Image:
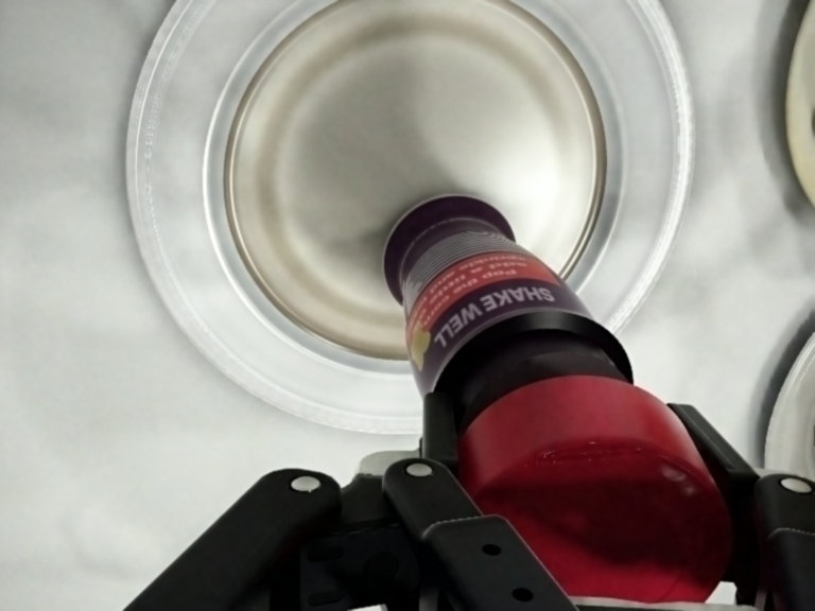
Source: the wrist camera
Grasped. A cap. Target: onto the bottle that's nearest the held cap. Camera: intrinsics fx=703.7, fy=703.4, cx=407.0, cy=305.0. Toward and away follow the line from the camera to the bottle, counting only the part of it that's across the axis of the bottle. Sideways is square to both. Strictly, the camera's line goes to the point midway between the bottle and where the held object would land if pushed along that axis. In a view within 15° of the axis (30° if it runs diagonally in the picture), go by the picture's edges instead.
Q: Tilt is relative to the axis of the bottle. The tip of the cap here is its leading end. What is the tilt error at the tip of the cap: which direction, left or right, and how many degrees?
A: Right, 8.9°
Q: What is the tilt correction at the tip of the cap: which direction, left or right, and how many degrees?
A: Left, 8.9°
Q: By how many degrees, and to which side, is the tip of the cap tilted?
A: 8.9° to the right
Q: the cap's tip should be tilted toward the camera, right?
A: yes
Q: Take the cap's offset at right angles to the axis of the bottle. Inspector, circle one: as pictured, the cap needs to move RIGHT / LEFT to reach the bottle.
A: Right
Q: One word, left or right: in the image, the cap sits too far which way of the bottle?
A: left
